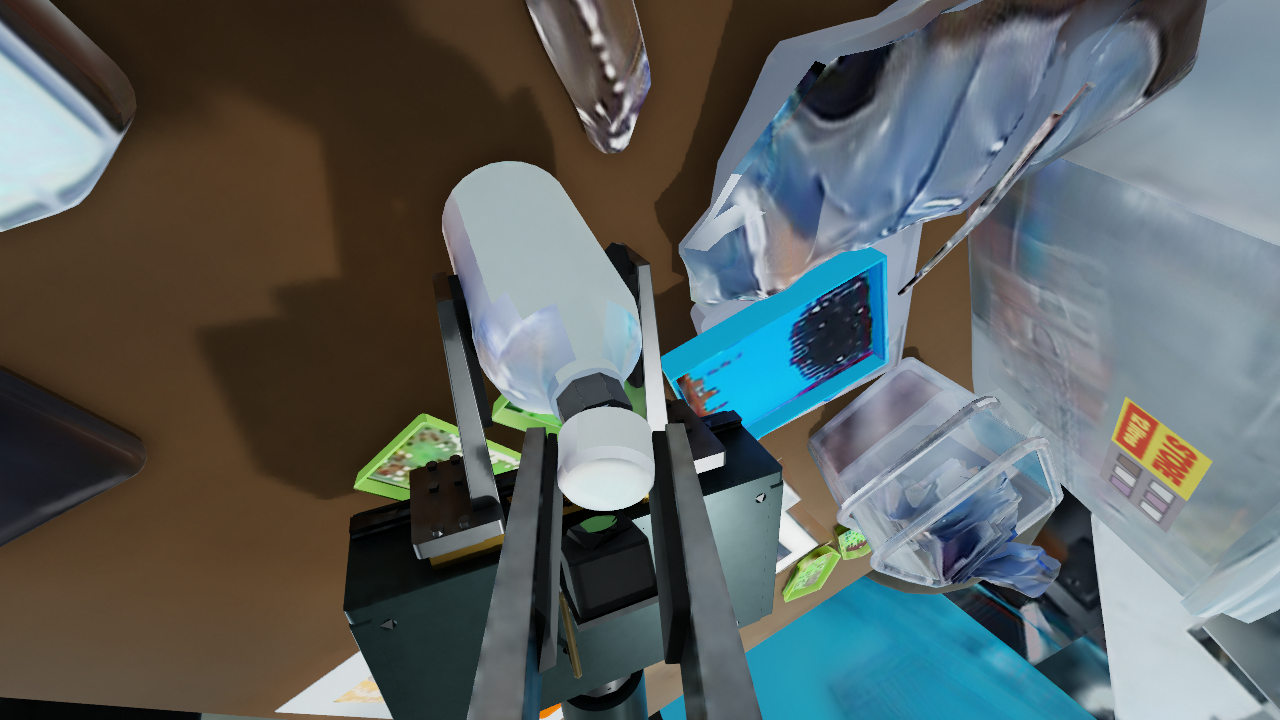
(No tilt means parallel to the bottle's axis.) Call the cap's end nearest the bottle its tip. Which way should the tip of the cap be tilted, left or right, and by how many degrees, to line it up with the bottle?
Left, 17 degrees
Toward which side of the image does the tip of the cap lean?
Right
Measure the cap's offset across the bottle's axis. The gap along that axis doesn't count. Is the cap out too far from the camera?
Yes
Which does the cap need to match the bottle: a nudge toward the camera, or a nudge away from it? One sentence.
It needs a nudge toward the camera.
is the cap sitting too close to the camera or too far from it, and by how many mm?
too far from the camera, 1 mm
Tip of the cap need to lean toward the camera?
Yes
